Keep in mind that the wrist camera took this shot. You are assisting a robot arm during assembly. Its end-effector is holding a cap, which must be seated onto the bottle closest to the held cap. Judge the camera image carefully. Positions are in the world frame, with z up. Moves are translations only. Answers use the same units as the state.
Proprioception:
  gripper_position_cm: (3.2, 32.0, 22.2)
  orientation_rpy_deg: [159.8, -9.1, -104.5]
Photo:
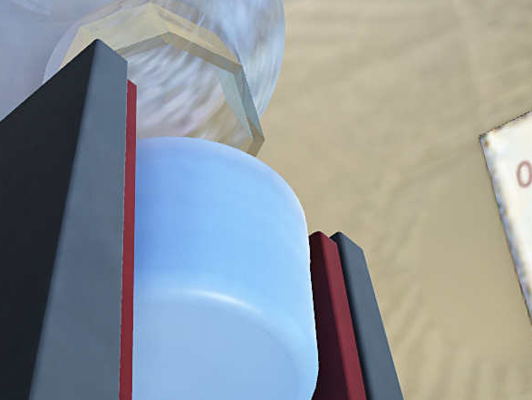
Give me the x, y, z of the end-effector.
(3.2, 32.0, 22.2)

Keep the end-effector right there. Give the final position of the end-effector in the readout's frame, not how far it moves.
(3.2, 32.0, 22.2)

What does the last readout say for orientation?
[159.8, -9.1, -104.5]
